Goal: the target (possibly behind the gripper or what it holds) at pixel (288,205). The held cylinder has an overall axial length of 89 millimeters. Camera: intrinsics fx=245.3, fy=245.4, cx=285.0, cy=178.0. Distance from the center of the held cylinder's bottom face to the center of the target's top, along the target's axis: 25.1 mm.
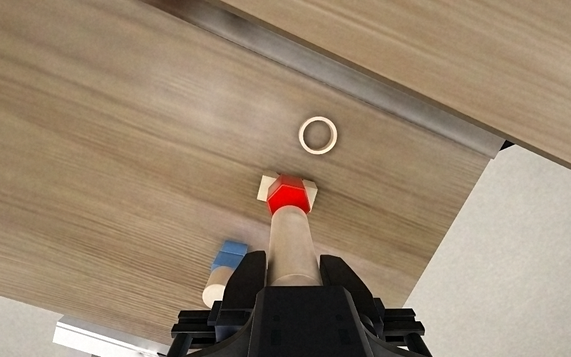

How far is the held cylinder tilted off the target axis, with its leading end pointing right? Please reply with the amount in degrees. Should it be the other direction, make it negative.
0
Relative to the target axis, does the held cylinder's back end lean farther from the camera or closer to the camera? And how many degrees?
0°
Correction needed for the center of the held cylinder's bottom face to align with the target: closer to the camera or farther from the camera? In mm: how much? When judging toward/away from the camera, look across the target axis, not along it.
4 mm closer
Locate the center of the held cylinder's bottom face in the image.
x=289, y=221
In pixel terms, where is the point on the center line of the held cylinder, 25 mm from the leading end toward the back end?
x=290, y=236
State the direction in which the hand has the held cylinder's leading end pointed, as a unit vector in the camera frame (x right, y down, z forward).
[-0.02, -0.26, 0.96]
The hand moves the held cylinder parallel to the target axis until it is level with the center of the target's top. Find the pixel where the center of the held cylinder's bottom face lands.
x=288, y=209
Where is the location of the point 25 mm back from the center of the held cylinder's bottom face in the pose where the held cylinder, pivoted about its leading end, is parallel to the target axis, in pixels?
x=290, y=236
